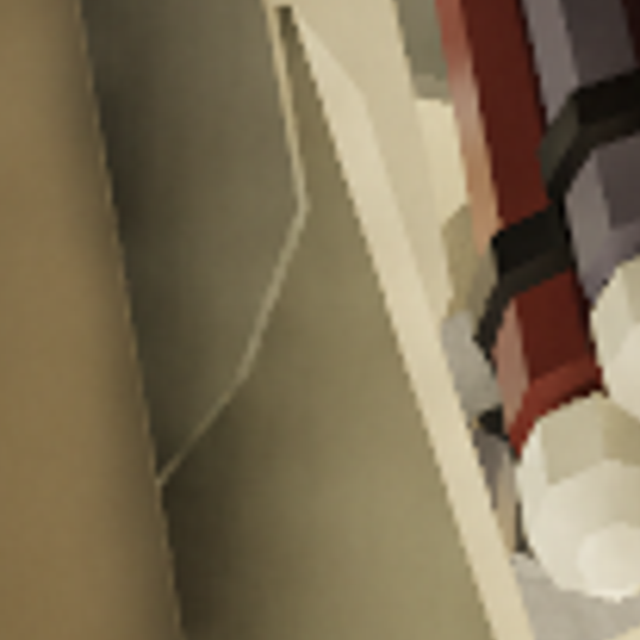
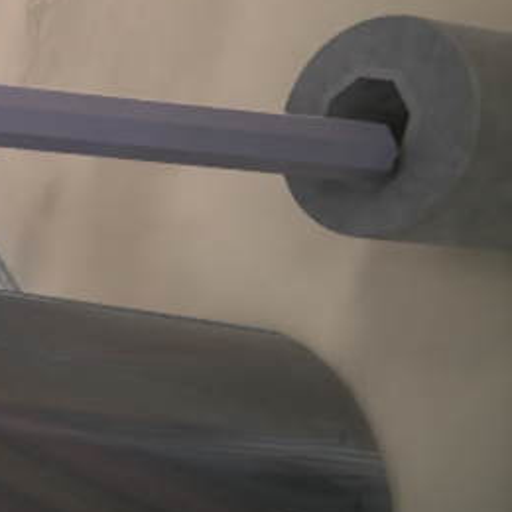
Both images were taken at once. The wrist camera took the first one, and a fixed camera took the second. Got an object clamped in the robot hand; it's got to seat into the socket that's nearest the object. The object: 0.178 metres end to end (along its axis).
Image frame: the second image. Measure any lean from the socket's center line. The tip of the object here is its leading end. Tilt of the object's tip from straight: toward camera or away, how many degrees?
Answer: Toward, 4.5°
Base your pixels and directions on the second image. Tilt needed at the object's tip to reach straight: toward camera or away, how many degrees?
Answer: Away, 4.5°
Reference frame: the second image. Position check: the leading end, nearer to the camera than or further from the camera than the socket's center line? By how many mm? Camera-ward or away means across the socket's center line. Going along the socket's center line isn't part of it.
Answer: Nearer, 4.1 mm
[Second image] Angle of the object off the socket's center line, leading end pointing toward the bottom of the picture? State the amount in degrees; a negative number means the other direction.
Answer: -1.4
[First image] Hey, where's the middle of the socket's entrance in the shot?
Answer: (537, 476)
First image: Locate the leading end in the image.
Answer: (467, 471)
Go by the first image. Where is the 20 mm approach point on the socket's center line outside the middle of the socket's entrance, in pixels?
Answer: (516, 567)
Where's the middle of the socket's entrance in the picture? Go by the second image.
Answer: (361, 126)
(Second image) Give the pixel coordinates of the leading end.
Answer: (376, 152)
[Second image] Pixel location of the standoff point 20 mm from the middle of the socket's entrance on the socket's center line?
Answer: (214, 107)
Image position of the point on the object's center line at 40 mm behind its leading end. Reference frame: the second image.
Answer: (40, 118)
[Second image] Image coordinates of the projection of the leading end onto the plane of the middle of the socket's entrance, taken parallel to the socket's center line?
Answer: (386, 154)
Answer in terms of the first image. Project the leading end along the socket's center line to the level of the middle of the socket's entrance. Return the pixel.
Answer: (469, 465)
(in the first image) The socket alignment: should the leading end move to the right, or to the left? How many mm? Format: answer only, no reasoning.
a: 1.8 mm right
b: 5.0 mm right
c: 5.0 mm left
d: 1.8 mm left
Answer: b
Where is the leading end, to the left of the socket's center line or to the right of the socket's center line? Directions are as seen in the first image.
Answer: Left
